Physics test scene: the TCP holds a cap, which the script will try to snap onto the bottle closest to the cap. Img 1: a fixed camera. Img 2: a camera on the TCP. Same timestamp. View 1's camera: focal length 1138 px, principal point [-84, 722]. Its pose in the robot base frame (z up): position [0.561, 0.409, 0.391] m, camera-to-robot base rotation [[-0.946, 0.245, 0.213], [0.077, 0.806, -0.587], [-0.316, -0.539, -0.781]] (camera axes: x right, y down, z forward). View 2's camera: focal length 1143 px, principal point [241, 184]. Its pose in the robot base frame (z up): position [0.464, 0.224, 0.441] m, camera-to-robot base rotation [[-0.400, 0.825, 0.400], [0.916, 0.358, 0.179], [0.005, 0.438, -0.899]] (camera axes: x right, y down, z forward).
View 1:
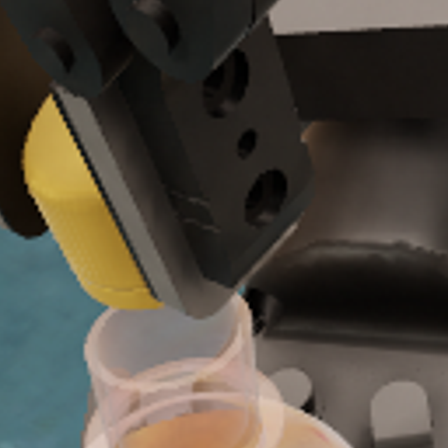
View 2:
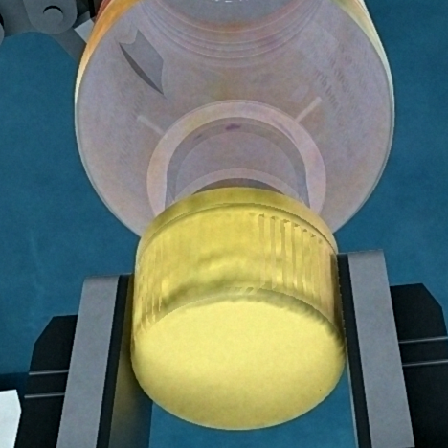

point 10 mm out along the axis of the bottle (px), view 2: [237, 267]
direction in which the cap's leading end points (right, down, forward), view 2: [-0.01, -0.64, 0.76]
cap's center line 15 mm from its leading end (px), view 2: [238, 338]
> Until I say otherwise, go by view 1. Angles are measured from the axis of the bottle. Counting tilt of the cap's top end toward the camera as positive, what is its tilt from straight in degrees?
7°
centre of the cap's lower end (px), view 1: [174, 221]
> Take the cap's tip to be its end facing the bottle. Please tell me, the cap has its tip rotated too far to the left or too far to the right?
Too far to the right.
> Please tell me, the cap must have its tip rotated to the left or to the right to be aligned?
To the left.
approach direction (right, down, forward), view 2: [0.00, -0.44, 0.90]
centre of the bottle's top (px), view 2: [237, 237]
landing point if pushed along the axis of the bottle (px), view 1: [189, 317]
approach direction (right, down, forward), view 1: [0.32, 0.54, 0.78]
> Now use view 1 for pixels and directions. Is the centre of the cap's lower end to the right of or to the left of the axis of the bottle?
right
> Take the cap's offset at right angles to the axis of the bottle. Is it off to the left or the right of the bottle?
right
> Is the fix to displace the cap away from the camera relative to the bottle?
No
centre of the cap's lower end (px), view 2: [237, 264]
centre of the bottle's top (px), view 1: [166, 332]
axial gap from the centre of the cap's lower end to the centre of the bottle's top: 0.017 m
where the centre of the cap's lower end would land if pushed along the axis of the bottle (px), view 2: [237, 213]
